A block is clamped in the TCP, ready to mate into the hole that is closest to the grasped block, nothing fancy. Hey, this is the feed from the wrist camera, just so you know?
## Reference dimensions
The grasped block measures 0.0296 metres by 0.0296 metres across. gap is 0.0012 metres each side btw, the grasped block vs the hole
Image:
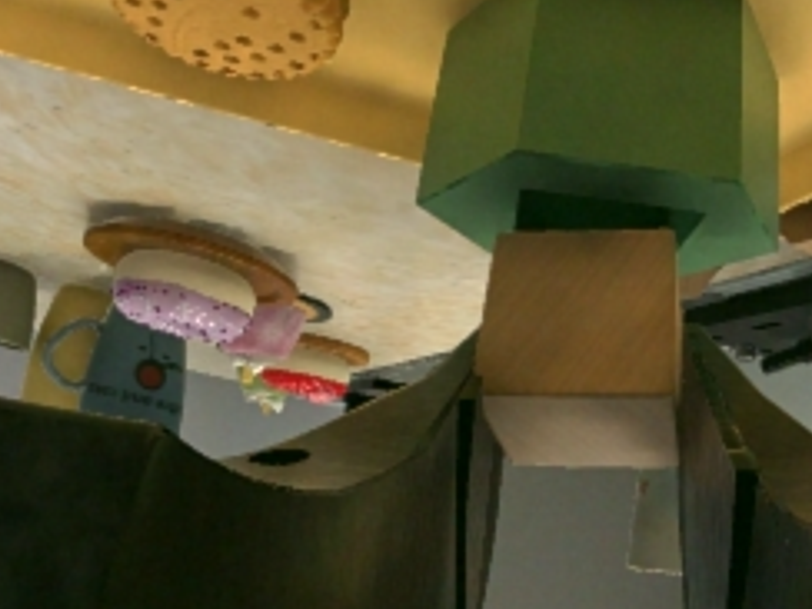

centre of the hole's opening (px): [601, 230]
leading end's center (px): [594, 279]
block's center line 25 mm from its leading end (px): [584, 409]
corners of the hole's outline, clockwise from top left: [519, 187], [708, 212], [666, 264], [511, 245]
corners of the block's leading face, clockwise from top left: [494, 230], [675, 226], [681, 321], [527, 323]
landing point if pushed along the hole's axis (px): [599, 222]
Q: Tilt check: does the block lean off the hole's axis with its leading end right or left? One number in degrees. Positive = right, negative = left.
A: -1
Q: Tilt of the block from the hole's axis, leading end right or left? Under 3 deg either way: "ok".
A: ok
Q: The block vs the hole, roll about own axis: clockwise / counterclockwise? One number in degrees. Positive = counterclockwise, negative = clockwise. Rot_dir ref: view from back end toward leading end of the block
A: 16
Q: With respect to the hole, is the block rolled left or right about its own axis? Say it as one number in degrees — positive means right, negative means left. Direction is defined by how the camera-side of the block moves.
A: -16
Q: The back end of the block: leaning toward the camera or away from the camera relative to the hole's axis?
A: toward
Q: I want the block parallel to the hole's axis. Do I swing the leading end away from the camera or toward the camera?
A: toward
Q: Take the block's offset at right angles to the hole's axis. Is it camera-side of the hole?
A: Yes.
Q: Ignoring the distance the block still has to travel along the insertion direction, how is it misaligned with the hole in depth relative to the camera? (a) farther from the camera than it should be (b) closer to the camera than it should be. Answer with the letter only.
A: b
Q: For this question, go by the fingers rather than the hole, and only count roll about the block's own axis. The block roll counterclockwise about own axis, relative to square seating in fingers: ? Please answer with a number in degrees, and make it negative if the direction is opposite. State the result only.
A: 8
